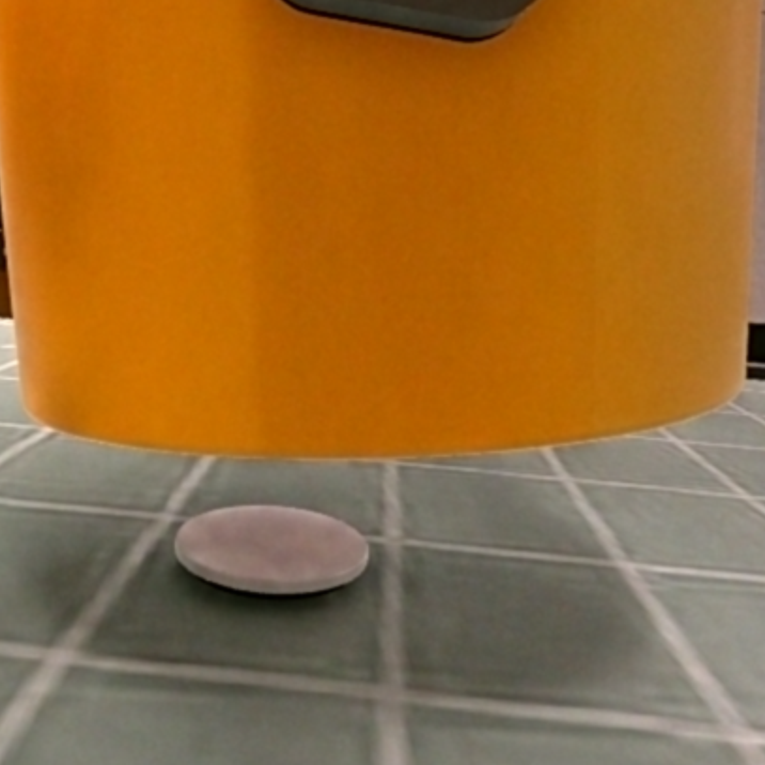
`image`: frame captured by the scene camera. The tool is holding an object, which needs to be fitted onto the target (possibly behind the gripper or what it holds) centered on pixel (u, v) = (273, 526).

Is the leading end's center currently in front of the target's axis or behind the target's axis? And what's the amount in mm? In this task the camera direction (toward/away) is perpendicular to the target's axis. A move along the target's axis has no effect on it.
in front, 1 mm

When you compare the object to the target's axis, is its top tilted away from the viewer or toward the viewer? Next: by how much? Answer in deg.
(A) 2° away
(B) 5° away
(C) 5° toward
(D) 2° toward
A

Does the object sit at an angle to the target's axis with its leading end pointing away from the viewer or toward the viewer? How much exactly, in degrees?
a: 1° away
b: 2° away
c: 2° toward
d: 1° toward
c

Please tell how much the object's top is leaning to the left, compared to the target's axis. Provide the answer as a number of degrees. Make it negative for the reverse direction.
7

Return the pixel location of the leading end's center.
[372, 377]

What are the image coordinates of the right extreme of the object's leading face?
[709, 365]

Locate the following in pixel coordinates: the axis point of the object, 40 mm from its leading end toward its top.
[363, 83]

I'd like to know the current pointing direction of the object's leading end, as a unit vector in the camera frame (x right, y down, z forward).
[0.04, 0.98, 0.17]

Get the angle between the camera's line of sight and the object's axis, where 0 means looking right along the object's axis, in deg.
81°

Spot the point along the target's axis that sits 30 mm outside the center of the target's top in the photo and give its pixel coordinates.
[287, 327]

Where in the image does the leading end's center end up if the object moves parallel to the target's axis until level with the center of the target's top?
[357, 536]

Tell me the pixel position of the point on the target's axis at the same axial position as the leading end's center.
[284, 368]

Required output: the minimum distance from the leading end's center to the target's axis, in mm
13 mm
